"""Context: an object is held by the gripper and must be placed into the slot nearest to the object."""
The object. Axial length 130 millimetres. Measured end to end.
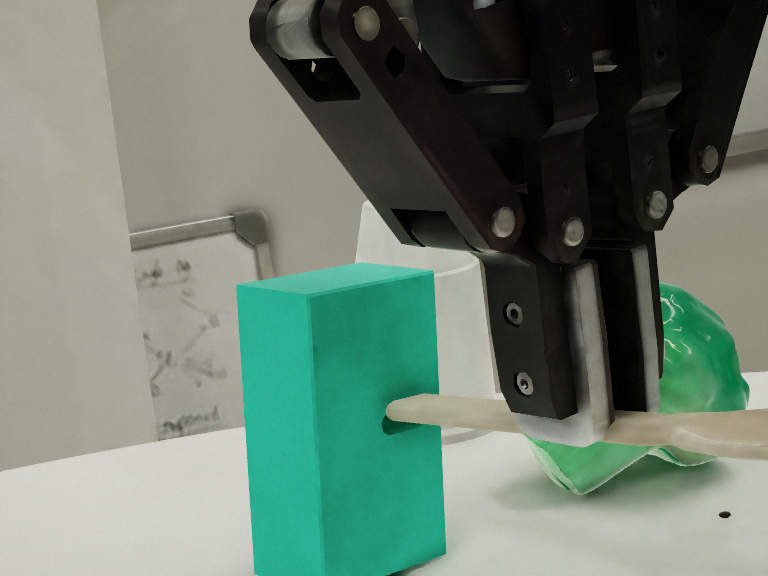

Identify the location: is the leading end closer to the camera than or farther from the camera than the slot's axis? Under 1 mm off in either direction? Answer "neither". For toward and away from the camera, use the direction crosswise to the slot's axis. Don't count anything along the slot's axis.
Closer

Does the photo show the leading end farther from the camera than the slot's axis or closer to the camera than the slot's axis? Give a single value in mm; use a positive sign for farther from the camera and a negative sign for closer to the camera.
-2.4

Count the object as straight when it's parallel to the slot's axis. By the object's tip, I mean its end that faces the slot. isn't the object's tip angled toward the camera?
no

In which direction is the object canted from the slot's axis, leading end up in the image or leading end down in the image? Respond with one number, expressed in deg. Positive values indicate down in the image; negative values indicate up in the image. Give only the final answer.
+5

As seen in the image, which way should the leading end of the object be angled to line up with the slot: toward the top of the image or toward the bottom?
top

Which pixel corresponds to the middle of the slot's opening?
(405, 419)

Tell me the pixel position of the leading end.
(406, 406)

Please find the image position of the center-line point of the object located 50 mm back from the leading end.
(564, 418)

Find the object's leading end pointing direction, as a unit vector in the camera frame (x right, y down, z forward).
[-0.65, 0.00, 0.76]

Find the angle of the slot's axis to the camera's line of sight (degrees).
45°

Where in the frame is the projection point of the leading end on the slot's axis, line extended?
(411, 420)

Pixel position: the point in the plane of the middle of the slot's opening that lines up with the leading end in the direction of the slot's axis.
(400, 405)

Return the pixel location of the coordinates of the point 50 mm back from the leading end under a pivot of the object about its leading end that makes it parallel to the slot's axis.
(571, 440)
